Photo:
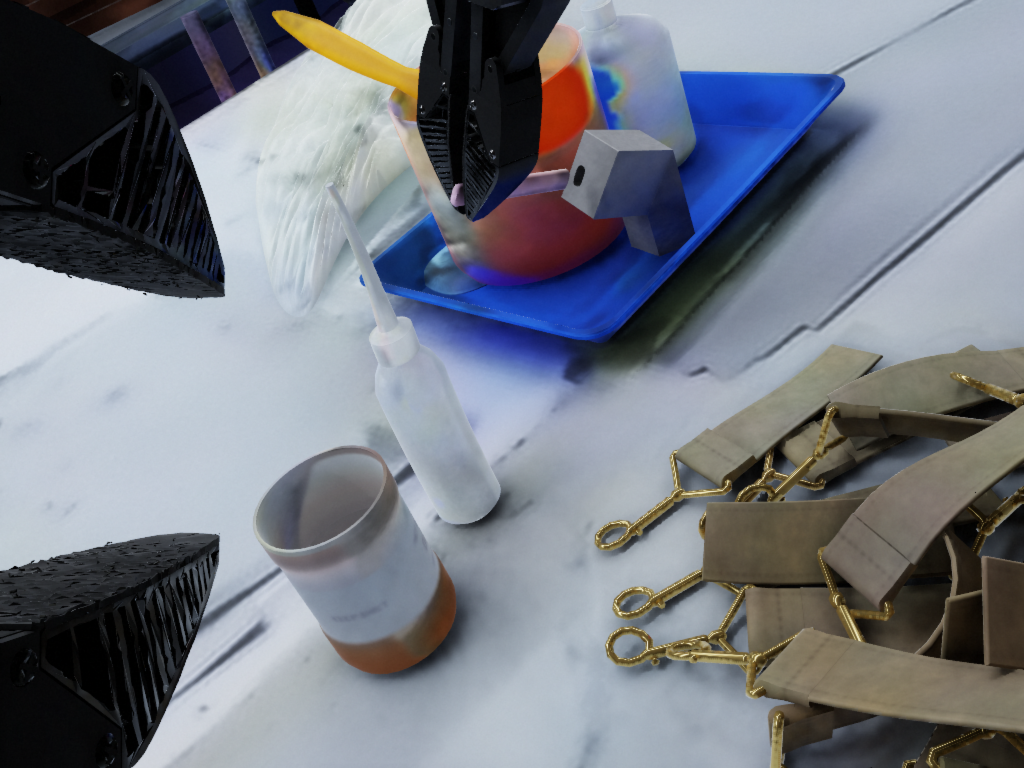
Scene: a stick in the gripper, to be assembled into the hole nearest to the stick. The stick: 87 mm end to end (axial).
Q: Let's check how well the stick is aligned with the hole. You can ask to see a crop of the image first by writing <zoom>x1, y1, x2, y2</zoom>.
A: <zoom>490, 120, 610, 240</zoom>
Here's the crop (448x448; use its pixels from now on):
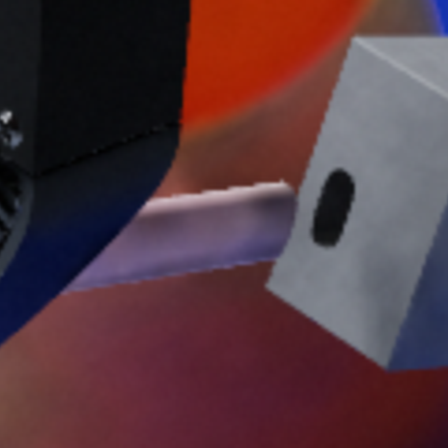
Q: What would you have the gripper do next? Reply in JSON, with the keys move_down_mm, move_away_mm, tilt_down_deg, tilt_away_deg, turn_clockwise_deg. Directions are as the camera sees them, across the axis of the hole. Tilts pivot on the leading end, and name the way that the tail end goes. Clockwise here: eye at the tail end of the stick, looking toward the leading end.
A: {"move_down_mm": -1.3, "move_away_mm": 3.0, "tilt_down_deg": -4, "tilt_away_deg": 0, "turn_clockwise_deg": 0}
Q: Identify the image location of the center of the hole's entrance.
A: (333, 209)
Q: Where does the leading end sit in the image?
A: (285, 219)
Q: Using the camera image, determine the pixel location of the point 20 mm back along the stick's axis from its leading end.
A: (195, 233)
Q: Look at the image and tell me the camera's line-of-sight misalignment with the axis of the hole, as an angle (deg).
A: 41
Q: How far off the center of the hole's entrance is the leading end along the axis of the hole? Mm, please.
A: 15 mm
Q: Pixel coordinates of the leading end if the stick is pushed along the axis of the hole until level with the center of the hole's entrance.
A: (347, 216)
